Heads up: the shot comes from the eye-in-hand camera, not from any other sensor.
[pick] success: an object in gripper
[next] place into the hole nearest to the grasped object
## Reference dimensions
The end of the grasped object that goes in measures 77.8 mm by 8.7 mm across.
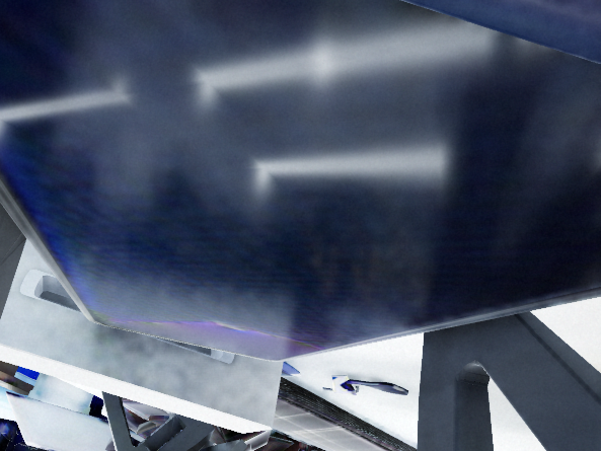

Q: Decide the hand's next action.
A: Tilt the object's tail end 10 deg right and 9 deg up in the image, pivoting on its leading end. Turn it 5 deg clockwise, as seen from its tail end. Move the object 20.2 mm left and 6.2 mm up in the image. Then push it straight in.
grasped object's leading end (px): (187, 333)
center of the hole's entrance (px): (135, 318)
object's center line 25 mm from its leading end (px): (194, 324)
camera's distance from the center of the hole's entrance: 17.9 cm
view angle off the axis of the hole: 20 deg
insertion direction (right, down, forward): [-0.33, 0.34, 0.88]
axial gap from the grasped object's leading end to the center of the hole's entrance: 6.2 mm
